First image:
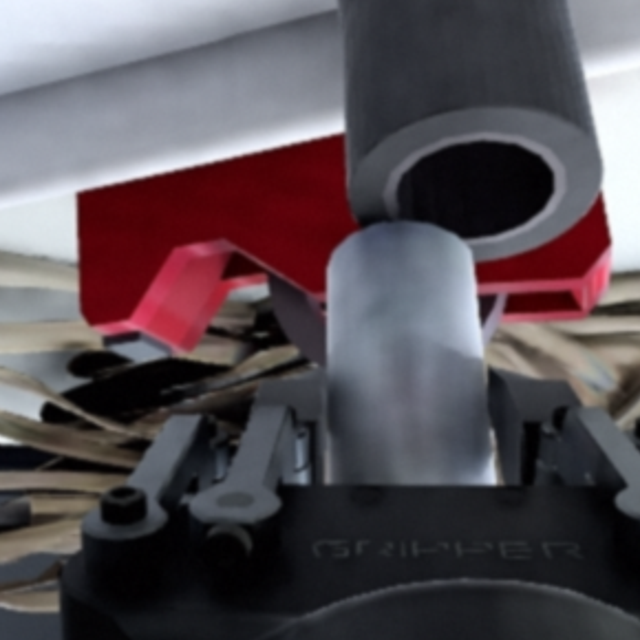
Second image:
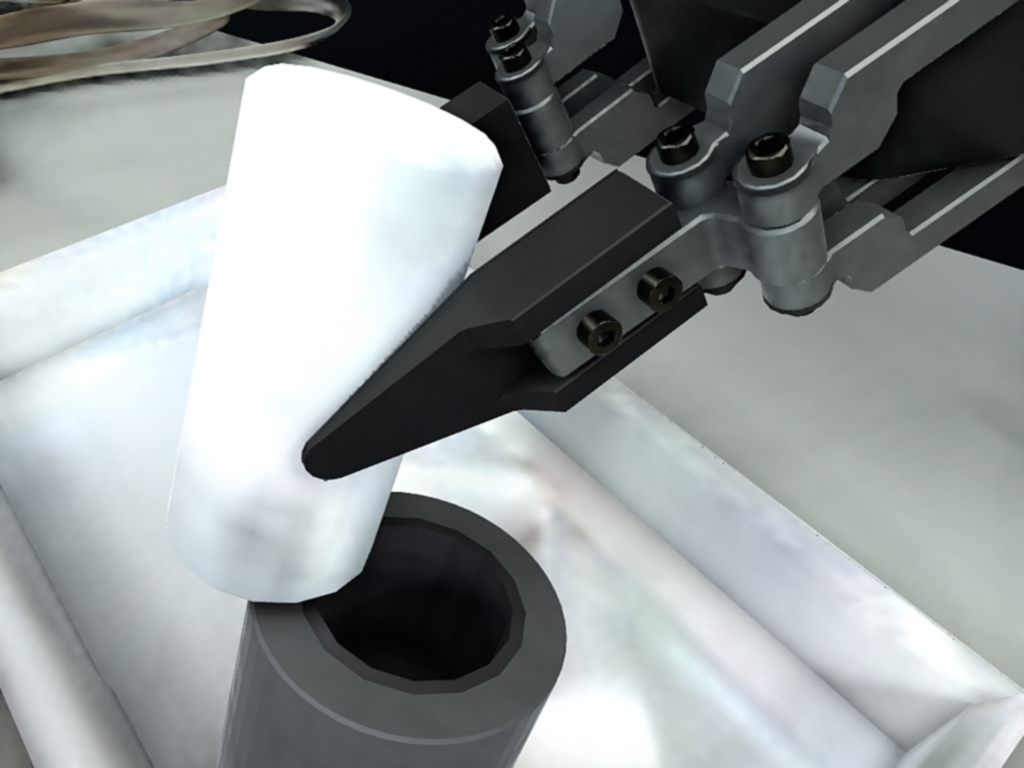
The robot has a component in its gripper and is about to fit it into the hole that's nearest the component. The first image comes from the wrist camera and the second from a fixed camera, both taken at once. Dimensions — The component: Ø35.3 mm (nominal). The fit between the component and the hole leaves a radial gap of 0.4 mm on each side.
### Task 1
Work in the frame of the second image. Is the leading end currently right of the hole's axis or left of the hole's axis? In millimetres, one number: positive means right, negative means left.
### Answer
-28.2
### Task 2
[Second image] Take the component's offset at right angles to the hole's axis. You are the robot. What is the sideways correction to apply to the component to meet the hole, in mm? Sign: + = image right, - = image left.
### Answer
+28.2 mm
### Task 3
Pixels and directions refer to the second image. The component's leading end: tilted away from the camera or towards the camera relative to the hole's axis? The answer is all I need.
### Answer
Towards
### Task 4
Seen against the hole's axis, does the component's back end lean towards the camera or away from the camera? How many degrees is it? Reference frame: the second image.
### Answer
2 degrees away
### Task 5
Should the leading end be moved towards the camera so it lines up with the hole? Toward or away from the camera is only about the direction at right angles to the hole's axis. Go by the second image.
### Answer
Yes
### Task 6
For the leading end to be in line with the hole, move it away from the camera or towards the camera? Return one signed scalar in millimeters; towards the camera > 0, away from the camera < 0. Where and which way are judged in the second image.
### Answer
3.7
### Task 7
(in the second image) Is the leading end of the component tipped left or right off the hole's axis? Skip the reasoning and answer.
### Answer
Left
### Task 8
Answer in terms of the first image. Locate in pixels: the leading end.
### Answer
(400,260)
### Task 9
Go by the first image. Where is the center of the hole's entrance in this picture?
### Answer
(474,193)
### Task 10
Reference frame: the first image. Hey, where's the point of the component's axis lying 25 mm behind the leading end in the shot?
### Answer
(404,346)
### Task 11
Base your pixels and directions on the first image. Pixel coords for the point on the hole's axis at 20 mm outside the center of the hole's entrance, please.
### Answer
(483,265)
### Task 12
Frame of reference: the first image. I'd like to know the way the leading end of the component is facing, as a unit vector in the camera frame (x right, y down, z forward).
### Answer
[-0.01, -0.81, 0.58]
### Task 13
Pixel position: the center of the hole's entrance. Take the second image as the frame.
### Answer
(417,595)
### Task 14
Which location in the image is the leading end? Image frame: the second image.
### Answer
(270,536)
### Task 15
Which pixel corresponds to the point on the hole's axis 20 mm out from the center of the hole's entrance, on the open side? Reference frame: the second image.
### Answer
(445,514)
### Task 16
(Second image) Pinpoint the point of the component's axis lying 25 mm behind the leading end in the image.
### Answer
(300,424)
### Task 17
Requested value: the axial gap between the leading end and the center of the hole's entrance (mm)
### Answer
2.4
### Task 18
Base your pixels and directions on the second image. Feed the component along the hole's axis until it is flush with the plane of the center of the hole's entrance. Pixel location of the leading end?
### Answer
(268,546)
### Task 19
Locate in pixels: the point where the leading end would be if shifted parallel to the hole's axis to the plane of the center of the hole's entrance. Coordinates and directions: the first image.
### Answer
(399,252)
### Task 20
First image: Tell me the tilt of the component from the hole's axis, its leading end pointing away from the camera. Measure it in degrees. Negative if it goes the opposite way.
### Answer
3
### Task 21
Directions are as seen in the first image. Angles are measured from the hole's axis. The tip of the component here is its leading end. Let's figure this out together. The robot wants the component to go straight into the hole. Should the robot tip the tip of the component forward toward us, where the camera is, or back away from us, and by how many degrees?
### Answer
Forward toward us, 3 degrees.
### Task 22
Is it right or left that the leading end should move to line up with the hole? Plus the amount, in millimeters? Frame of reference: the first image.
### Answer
19.0 mm right
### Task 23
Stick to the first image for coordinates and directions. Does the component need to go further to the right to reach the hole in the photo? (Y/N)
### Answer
Y
